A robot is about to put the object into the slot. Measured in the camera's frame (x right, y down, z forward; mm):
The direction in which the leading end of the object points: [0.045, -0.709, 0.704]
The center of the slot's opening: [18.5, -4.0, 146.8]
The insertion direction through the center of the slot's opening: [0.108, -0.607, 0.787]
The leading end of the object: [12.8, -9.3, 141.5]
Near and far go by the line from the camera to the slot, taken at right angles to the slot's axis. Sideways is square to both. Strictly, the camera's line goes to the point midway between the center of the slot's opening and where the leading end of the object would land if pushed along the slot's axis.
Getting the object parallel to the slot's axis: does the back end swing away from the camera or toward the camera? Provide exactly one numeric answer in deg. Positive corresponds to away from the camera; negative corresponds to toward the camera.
-8
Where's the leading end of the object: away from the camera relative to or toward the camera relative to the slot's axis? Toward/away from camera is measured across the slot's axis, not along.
toward
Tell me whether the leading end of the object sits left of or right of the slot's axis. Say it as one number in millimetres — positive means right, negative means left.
-5
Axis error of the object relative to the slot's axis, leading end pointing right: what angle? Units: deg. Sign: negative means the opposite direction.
-3
